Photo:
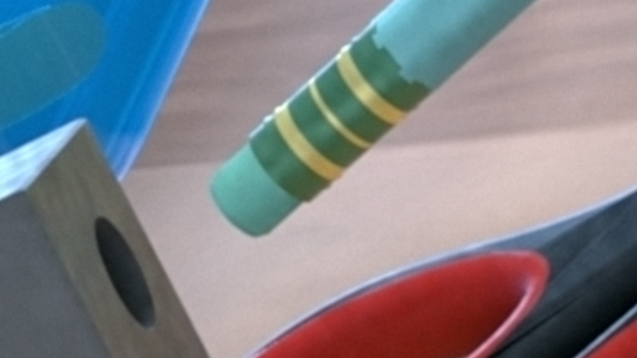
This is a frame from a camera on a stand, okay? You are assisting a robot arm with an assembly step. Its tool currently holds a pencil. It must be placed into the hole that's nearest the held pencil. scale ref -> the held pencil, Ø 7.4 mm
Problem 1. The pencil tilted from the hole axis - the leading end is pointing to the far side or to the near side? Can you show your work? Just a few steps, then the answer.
If it were straight, the pencil would be seen about 76° from end-on
It's seen about 70° from end-on
Its back end leans 76 - 70 = 6° to the near side, so its leading end points to the far side
Answer: far side
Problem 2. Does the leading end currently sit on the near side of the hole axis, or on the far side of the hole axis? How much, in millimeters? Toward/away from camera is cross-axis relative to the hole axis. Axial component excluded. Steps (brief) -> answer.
Leading end at (232, 212), hole at (125, 272)
Gap along the axis ≈ 9.5 mm
Pushed straight in, it lands at (128, 261)
Its miss has a component of 8.0 px to the far side
Scale that way ≈ 3.34 px/mm
Offset = 8.0 / 3.34 = 2.4 mm
Answer: far side, 2.4 mm
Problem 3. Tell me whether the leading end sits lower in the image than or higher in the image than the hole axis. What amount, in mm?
higher, 0.7 mm
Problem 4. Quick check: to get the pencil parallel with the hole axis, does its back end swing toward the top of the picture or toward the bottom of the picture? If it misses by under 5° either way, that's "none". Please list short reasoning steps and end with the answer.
Leading end at (232, 212)
20 mm back along its center line: (412, 49)
If it were straight, that would be at (456, 105)
The difference has a component of 69.8 px toward the top of the picture
At about 12.82 px/mm, that's 69.8 / 12.82 = 5.4 mm
Its back end leans asin(5.4 / 20) = 16° that way, so its leading end points toward the bottom of the picture
Answer: down
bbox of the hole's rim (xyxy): [94, 216, 155, 329]
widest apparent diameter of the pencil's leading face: 80 px
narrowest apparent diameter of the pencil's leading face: 27 px
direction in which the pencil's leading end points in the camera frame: [-0.70, 0.63, 0.34]
